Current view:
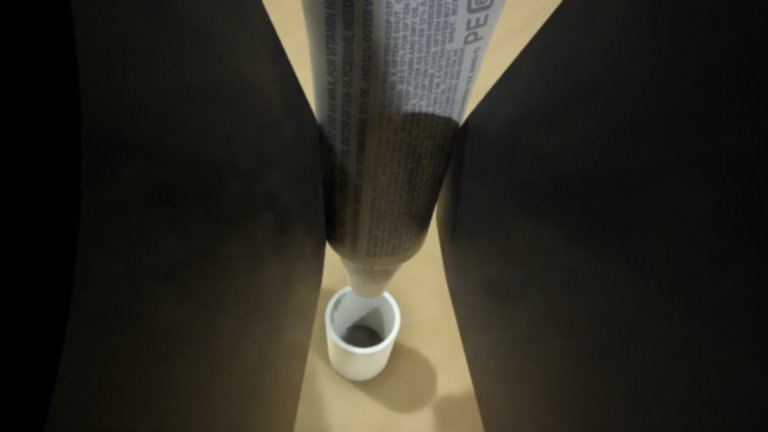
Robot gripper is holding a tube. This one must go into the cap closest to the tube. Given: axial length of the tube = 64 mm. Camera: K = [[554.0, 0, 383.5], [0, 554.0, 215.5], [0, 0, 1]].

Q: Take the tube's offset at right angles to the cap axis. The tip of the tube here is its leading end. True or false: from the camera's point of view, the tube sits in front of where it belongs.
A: True
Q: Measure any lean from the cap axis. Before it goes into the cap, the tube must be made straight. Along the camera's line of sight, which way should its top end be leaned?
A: Toward the camera
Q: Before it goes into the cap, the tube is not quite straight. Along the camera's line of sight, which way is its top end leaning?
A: Away from the camera
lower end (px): [368, 283]
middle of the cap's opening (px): [363, 316]
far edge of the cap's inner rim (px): [367, 288]
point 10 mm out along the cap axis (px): [366, 294]
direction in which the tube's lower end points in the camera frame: [-0.09, 0.64, 0.77]
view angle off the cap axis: 25°
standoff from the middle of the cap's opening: 17.2 mm
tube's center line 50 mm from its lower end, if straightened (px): [403, 44]
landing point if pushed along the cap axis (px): [362, 324]
